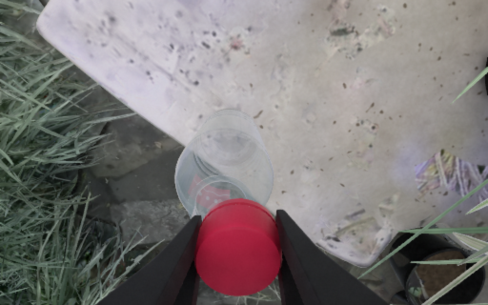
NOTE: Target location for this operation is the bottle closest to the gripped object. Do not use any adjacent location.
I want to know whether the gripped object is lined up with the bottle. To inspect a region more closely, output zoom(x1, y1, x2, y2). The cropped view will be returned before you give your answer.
zoom(160, 120, 330, 290)
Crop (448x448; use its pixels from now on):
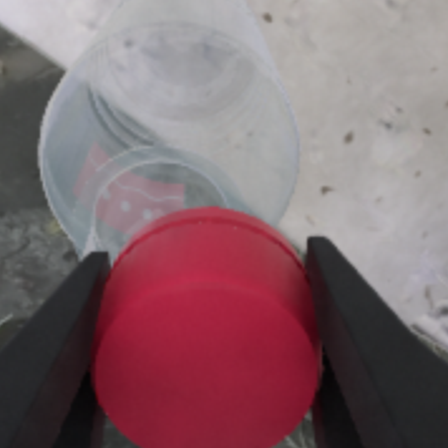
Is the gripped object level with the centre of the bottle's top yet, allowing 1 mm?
no
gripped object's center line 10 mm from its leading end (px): (207, 339)
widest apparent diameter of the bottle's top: 152 px
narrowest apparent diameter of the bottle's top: 135 px
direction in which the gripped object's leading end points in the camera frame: [0.00, -0.31, 0.95]
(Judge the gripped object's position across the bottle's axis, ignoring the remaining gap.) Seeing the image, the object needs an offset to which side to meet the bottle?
The left
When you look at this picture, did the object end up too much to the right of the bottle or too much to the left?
right
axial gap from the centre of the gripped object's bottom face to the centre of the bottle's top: 7.0 mm
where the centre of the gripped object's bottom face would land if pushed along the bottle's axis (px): (207, 274)
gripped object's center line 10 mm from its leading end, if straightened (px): (208, 336)
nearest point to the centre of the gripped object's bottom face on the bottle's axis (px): (152, 297)
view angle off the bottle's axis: 30.2 degrees
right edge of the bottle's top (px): (231, 278)
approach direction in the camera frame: [-0.02, -0.26, 0.97]
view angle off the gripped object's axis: 34.7 degrees
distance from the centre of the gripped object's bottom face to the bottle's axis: 8.6 mm
